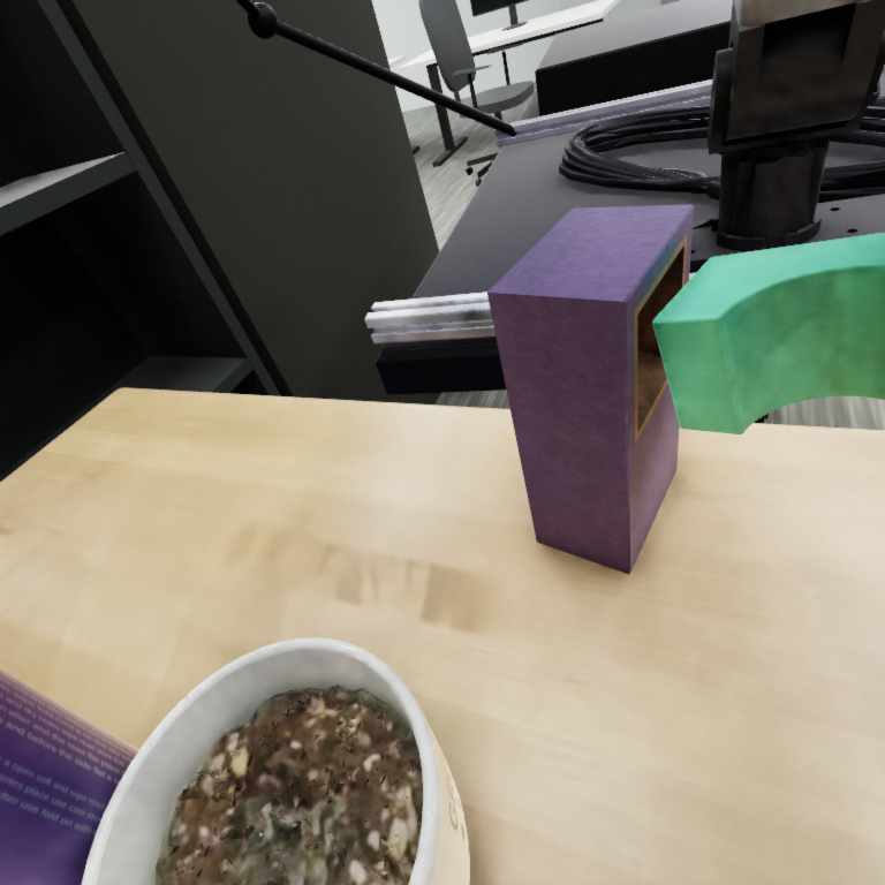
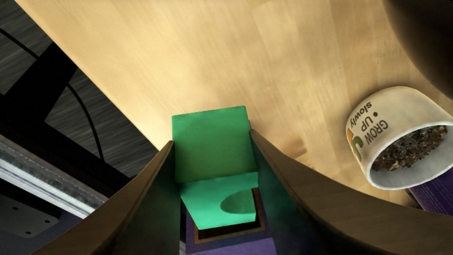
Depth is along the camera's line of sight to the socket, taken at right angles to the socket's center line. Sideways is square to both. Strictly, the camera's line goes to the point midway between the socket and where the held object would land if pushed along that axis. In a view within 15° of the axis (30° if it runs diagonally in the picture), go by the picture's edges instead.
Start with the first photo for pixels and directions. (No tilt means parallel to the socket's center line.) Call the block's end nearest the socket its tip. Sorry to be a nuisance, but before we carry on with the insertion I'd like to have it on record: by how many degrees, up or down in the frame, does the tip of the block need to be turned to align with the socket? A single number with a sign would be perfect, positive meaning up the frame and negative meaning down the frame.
+7°

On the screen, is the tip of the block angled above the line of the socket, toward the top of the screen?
No

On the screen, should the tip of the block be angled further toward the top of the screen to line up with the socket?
Yes

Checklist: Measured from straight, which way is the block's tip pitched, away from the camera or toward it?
The tip is pitched 15° away from the camera.
